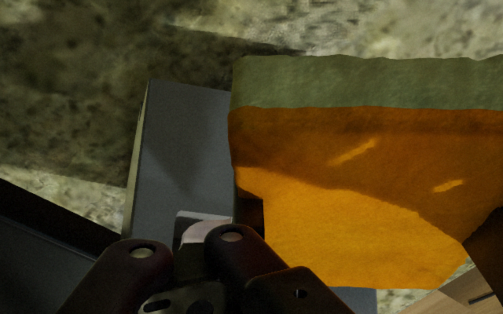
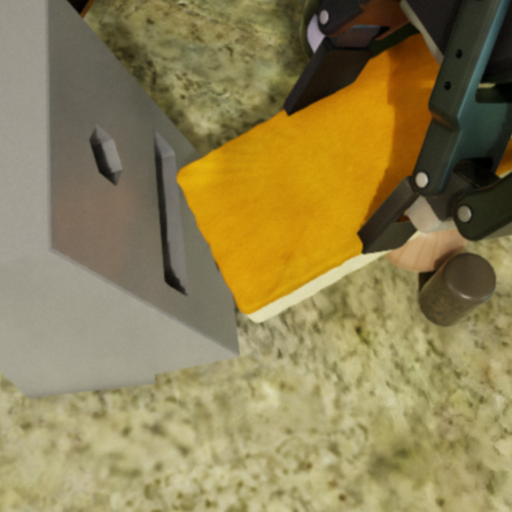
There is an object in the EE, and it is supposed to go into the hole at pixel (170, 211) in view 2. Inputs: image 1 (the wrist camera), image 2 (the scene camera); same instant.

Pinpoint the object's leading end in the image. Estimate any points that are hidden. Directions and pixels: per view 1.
(342, 263)

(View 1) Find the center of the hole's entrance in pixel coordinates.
(262, 247)

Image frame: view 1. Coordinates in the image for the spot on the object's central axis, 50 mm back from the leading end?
(359, 213)

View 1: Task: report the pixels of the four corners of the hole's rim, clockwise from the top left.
(175, 209), (345, 230), (346, 284), (170, 266)

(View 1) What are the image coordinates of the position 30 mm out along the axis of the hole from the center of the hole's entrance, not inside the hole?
(286, 226)

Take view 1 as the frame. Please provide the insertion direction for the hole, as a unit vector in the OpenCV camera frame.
[-0.27, 0.39, 0.88]

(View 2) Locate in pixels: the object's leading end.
(211, 248)

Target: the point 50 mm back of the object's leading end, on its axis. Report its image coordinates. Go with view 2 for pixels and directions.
(322, 186)

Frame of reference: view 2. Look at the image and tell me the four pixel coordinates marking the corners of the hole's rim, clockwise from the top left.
(151, 126), (174, 150), (188, 298), (164, 282)

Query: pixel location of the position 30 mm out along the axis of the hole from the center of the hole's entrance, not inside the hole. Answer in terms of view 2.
(235, 193)

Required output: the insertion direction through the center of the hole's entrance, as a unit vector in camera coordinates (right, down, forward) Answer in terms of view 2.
[-0.94, 0.24, 0.23]

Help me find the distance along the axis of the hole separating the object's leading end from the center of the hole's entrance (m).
0.0198 m

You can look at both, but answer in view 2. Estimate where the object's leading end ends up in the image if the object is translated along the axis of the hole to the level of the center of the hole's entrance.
(165, 260)

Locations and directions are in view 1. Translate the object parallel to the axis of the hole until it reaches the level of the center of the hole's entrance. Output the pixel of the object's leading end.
(322, 275)

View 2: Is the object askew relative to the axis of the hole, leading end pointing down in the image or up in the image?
down

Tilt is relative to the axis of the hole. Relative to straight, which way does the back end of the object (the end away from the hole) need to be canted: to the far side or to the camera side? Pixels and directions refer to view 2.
Camera side

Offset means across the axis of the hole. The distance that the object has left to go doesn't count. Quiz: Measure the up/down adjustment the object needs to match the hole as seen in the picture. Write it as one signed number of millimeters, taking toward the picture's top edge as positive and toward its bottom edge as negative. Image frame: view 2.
+19.0 mm

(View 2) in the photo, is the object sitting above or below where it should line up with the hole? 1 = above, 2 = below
2

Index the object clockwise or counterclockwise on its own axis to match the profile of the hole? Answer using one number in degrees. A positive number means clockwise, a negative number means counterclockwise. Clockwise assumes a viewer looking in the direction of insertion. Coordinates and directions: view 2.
-1.0

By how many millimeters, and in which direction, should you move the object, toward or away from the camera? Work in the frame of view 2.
19.5 mm away from the camera

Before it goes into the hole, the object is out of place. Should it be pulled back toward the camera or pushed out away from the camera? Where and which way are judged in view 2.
Pushed out

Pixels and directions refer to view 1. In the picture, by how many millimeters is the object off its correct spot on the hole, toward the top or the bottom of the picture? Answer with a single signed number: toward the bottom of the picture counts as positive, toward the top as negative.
+9.7 mm

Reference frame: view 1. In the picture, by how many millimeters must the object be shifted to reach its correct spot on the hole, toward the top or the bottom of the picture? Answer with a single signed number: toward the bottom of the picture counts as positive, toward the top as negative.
-9.7 mm
